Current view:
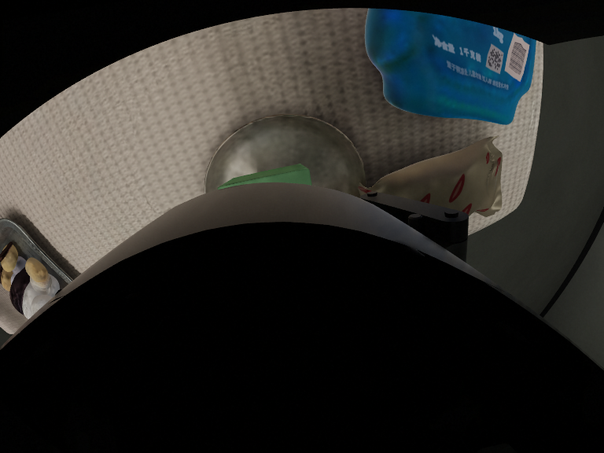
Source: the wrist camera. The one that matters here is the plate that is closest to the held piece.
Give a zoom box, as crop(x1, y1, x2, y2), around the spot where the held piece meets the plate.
crop(50, 0, 400, 350)
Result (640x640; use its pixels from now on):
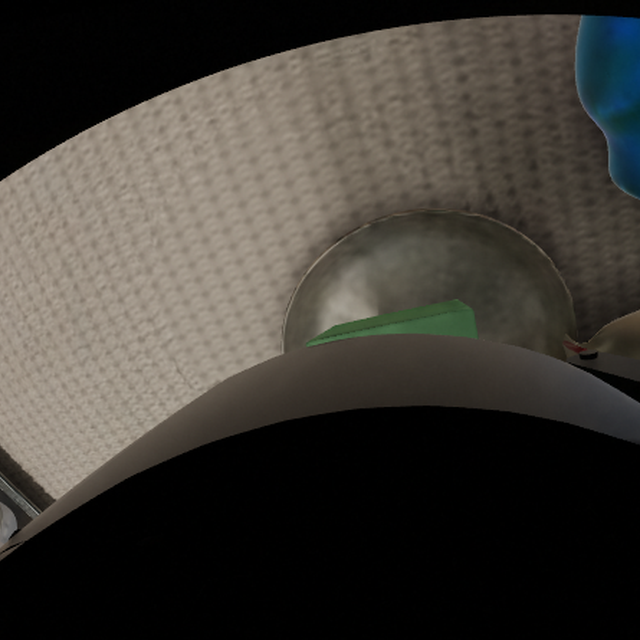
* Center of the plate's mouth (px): [432, 358]
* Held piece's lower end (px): [407, 372]
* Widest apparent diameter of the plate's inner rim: 289 px
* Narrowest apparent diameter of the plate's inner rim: 251 px
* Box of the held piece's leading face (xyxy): [332, 298, 479, 442]
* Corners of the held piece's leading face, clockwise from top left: [332, 324], [458, 298], [479, 418], [360, 442]
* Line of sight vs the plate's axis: 31°
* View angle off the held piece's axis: 12°
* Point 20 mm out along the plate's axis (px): [436, 382]
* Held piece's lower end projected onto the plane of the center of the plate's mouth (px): [405, 338]

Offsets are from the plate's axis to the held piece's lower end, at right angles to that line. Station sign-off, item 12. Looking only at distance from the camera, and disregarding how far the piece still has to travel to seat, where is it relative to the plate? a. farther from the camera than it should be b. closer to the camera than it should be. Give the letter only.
b

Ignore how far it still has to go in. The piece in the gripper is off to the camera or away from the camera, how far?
To the camera, 12 mm.

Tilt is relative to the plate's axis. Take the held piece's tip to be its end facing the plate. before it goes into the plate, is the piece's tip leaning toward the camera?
no

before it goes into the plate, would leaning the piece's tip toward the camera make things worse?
no
